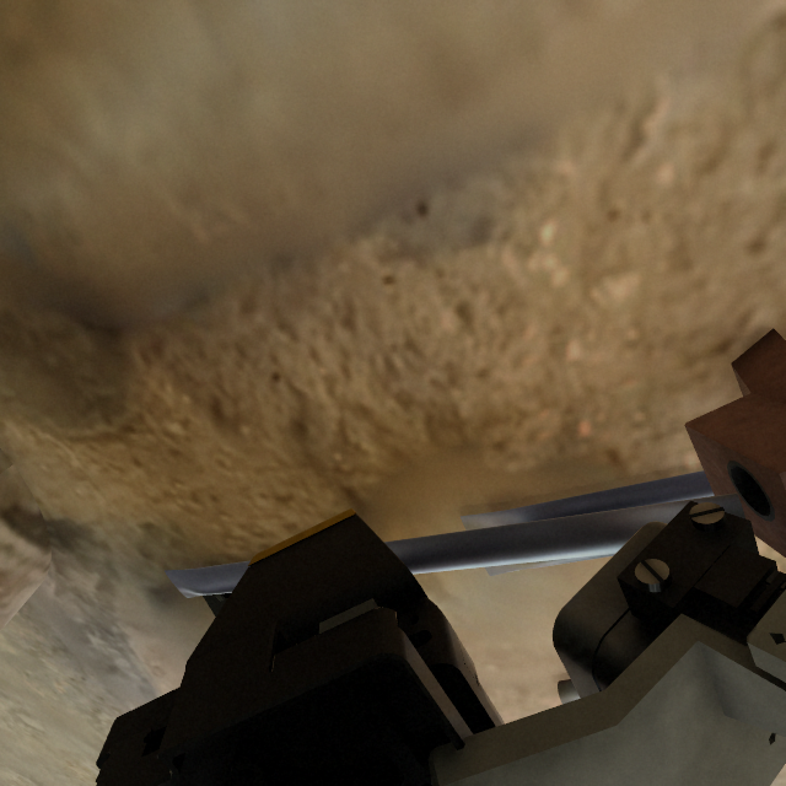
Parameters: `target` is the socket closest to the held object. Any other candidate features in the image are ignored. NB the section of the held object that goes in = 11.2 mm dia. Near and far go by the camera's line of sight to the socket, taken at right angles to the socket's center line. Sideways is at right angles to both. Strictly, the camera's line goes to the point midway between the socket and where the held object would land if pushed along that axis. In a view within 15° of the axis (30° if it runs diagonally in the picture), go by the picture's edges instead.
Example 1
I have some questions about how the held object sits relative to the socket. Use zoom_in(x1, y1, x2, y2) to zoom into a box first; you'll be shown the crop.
zoom_in(576, 430, 786, 640)
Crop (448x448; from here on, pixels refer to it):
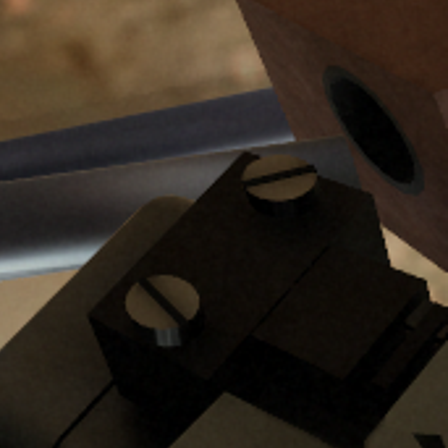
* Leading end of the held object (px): [358, 183]
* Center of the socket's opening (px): [370, 129]
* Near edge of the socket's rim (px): [391, 119]
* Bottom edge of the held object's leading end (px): [374, 234]
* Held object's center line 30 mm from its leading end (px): [86, 216]
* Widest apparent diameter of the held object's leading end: 105 px
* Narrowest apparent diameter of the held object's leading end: 4 px
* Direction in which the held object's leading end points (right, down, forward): [0.85, -0.25, -0.47]
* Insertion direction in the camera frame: [0.89, -0.44, -0.13]
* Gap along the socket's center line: 4.2 mm
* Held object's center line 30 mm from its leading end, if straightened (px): [113, 288]
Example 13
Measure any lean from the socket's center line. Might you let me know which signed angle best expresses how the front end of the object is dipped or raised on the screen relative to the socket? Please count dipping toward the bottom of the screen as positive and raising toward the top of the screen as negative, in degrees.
+17°
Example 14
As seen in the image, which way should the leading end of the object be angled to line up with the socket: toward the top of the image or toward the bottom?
top
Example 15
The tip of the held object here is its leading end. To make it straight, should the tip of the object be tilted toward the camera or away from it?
The tip should be tilted 16° away from the camera.
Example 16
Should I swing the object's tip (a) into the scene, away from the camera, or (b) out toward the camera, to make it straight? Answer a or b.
a
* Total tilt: 23°
